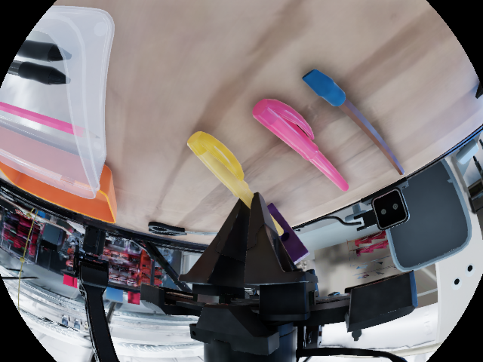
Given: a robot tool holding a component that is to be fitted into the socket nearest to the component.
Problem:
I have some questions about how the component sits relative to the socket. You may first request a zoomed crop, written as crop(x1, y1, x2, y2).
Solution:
crop(220, 190, 320, 290)
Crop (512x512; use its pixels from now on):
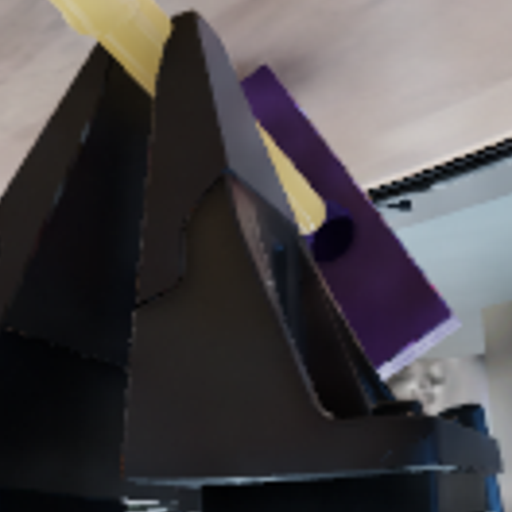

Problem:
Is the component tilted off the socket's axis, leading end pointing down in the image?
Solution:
Yes

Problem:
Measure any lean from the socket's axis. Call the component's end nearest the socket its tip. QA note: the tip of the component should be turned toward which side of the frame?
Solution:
Left

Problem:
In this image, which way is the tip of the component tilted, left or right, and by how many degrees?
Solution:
Right, 5 degrees

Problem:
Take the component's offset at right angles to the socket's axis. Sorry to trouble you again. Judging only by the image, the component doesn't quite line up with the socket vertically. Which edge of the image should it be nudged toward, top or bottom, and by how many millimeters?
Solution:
Bottom, 2.3 mm

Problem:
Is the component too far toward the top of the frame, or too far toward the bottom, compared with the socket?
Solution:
Too far toward the top

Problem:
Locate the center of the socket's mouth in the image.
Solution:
[322, 231]

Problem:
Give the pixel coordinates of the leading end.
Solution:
[306, 216]

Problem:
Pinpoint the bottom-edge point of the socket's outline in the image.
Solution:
[325, 263]

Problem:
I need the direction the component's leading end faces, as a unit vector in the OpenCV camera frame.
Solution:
[0.50, 0.58, 0.64]

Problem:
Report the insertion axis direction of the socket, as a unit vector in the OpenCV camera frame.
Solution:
[0.43, 0.45, 0.78]

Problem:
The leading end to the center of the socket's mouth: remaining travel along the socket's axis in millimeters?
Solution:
Can't tell exactly from this far: roughly 0 to 17 mm. A closer look would help.

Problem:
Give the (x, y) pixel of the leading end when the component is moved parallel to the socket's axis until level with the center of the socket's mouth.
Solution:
[313, 222]

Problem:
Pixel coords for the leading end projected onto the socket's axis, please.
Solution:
[316, 226]
